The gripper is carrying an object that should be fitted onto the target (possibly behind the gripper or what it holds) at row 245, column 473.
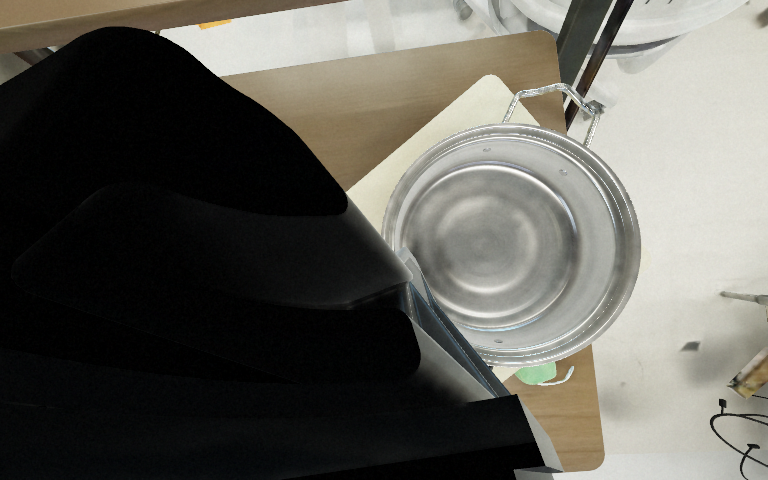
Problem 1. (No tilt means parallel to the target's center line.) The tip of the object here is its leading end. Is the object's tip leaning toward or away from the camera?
It's leaning away from the camera.
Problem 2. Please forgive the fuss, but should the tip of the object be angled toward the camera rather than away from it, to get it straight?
Yes
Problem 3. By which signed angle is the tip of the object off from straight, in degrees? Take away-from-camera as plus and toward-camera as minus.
+7°
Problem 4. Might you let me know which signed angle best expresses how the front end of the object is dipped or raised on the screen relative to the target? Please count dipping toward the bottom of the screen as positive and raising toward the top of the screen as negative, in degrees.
+3°
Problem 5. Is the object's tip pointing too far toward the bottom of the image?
Yes
